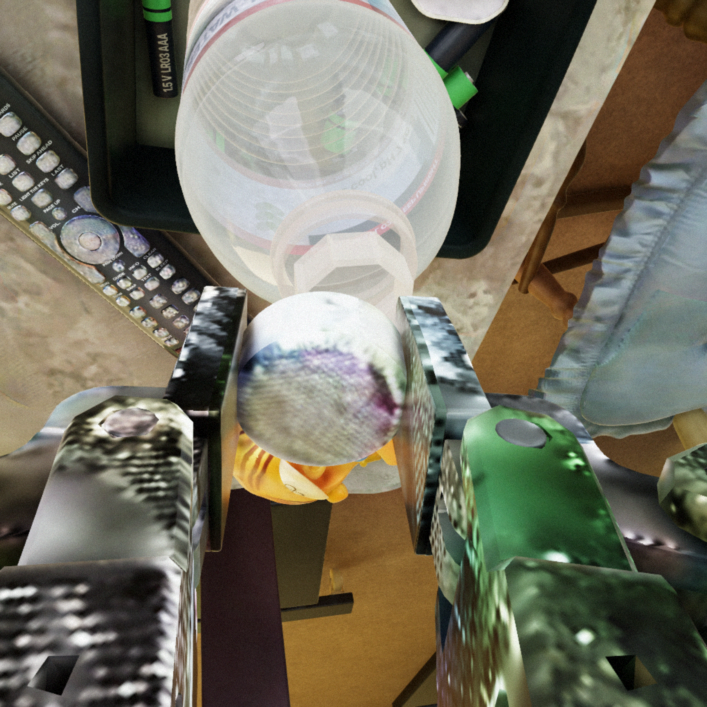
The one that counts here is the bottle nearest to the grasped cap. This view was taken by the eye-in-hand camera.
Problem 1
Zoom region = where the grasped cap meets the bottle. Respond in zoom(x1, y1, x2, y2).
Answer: zoom(130, 120, 530, 520)
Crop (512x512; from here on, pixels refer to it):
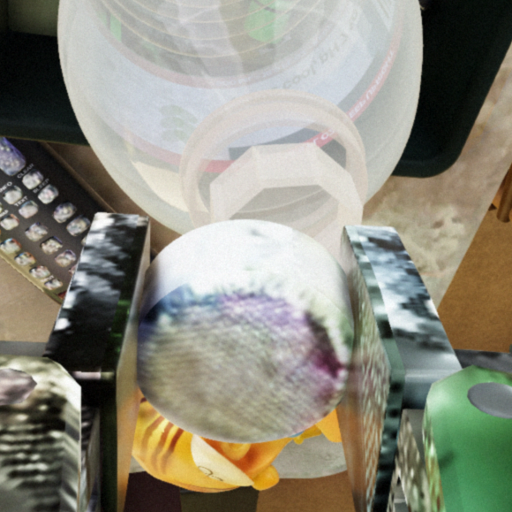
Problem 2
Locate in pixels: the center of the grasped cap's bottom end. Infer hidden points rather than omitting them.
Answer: [245, 311]
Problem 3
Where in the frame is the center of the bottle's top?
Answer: [288, 237]
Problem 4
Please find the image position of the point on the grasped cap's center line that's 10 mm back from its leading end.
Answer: [245, 364]
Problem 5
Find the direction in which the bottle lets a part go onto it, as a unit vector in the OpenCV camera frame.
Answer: [-0.16, -0.70, 0.70]
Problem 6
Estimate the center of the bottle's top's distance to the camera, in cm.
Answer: 11.3 cm
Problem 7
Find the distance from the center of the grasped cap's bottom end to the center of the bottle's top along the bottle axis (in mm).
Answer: 13.7
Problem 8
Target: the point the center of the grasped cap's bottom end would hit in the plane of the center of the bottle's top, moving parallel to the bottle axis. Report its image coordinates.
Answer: [233, 240]
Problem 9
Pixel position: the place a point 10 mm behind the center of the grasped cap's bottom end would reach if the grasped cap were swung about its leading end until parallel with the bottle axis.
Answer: [256, 373]
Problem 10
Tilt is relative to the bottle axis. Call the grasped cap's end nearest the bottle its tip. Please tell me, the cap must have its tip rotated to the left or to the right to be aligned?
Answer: To the left.
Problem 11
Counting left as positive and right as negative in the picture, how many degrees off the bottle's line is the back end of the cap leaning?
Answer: 6°
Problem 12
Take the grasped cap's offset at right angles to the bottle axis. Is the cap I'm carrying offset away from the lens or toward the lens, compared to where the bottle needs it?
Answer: It's offset toward the lens.
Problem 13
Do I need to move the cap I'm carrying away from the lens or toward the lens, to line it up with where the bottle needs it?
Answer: I need to move it away from the lens.
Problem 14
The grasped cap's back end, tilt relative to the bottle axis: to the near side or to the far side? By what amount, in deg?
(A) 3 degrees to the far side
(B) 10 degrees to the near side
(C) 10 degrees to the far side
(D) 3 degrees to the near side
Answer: B
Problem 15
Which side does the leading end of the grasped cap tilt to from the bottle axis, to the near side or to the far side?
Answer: far side
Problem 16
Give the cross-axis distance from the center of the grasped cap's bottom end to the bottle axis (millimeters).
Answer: 7.7
